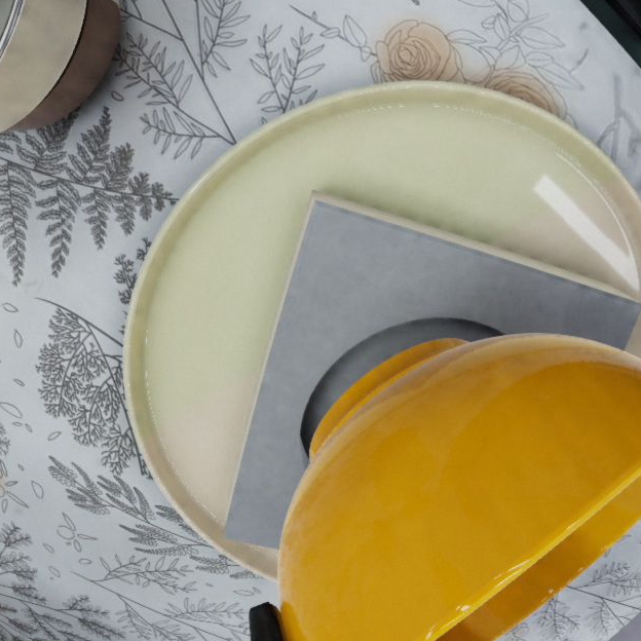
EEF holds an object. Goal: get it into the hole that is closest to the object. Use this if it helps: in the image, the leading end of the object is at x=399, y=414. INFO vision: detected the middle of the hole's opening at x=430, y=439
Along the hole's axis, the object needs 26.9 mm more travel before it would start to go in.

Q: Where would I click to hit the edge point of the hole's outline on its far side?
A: x=465, y=525
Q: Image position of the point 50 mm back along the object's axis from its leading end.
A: x=518, y=564
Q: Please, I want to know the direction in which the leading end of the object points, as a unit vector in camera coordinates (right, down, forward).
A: [-0.55, -0.58, 0.60]
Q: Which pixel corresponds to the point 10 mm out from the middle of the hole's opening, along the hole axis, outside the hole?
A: x=437, y=455
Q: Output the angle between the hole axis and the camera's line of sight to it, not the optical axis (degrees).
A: 34°
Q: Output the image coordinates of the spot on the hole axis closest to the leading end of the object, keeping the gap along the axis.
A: x=451, y=486
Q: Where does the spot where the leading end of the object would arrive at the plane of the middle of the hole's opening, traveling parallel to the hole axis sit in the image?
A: x=383, y=372
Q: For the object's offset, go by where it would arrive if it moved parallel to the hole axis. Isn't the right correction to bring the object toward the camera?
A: No
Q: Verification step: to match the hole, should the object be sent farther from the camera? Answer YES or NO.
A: YES
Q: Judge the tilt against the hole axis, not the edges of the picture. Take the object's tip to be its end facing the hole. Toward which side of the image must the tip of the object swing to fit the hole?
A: Right
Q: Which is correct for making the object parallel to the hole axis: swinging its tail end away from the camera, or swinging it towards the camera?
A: Towards
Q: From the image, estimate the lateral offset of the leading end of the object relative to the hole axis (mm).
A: 29.8 mm
